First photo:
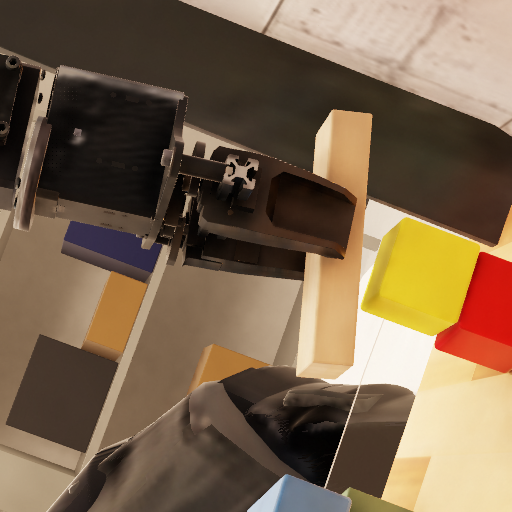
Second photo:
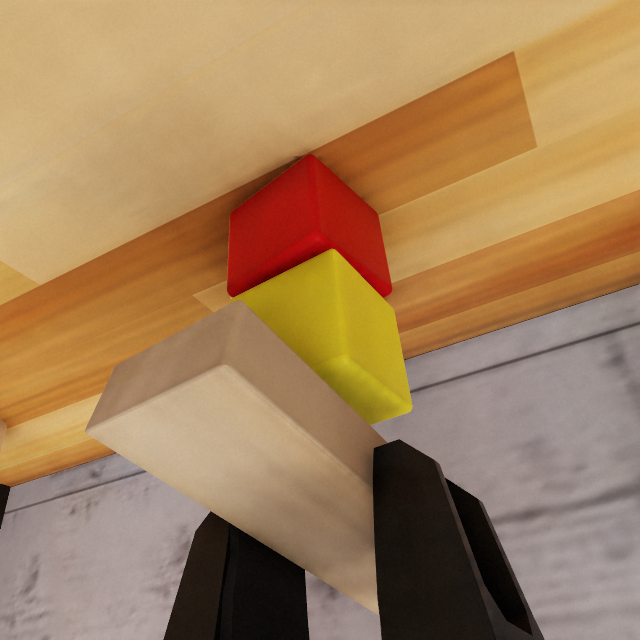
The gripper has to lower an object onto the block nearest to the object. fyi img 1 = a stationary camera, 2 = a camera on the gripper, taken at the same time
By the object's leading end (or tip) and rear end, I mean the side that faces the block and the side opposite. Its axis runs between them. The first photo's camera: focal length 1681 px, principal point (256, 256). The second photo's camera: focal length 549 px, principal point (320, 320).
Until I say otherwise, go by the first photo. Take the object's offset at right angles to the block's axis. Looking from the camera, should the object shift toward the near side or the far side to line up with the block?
Far side
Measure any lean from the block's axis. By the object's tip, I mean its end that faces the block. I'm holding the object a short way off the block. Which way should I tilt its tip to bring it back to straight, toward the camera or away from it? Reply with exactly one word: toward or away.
toward
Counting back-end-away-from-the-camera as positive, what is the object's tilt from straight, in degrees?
-3 degrees
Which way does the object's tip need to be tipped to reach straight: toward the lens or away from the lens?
Toward the lens, by 3°.
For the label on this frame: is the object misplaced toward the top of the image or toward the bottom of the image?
Top
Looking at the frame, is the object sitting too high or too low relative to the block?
Too high
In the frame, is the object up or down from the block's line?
It's up from the line in the frame.
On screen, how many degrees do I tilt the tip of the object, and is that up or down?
13°, down
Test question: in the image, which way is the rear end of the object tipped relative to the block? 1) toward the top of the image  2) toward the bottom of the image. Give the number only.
2
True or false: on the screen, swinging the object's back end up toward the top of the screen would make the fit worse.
False
